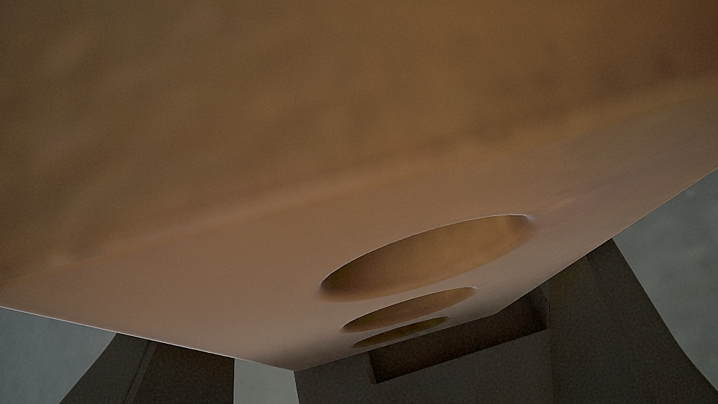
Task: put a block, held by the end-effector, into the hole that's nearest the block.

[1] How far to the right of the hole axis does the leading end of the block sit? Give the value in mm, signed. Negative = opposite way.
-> -15.7

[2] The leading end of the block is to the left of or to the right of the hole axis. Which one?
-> left

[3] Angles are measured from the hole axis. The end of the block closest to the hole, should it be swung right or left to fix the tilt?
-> It should be swung right.

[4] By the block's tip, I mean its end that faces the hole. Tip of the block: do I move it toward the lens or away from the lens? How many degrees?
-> Toward the lens, 11°

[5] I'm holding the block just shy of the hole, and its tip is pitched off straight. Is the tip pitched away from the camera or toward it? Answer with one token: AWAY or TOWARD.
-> AWAY

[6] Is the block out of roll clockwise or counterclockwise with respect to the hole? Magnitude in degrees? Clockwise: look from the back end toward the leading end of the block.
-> clockwise, 1°

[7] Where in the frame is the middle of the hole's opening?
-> x=439, y=290

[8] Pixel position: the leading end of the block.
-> x=376, y=270

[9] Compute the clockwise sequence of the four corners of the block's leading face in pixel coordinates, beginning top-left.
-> x=265, y=230, x=447, y=181, x=497, y=313, x=294, y=372

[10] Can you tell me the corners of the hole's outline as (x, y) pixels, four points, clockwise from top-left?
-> x=338, y=261, x=499, y=207, x=560, y=325, x=370, y=385

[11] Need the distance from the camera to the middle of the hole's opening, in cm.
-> 14.3 cm

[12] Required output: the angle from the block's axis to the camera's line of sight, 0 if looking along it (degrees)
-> 14°

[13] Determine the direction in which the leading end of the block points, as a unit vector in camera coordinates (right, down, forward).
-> [0.04, 0.38, 0.93]

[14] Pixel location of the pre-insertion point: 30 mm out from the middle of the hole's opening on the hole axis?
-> x=433, y=247

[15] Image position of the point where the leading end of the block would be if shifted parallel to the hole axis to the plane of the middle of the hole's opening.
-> x=386, y=294

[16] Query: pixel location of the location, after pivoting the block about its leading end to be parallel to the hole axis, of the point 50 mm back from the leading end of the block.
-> x=330, y=163
